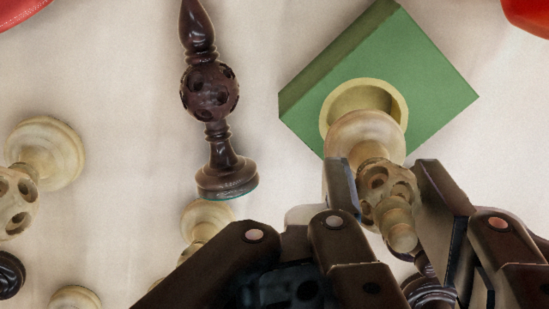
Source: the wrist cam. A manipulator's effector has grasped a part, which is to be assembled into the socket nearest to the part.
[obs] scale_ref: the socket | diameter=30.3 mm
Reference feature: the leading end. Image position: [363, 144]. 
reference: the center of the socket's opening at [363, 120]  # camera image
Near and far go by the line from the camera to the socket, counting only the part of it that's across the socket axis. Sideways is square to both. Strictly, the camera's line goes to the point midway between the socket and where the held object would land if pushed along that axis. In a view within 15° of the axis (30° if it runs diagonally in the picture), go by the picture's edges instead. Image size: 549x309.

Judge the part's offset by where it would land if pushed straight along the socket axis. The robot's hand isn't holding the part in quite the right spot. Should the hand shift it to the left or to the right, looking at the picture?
It should shift it to the right.
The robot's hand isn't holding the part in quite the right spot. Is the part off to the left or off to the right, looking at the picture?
It's off to the left.
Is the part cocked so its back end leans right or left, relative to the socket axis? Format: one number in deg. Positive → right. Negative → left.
0
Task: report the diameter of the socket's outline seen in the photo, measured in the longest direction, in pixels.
76 px
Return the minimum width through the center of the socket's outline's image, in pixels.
69 px
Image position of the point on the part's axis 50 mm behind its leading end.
[391, 214]
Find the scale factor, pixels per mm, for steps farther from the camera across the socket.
2.3
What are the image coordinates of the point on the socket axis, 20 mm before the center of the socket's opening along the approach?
[371, 138]
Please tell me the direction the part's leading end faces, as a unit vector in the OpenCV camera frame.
[0.00, -0.40, 0.91]
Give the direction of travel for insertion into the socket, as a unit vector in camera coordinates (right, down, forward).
[0.00, -0.40, 0.92]
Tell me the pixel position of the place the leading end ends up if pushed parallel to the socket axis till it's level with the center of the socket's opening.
[354, 123]
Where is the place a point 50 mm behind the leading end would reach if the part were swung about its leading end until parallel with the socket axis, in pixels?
[391, 213]
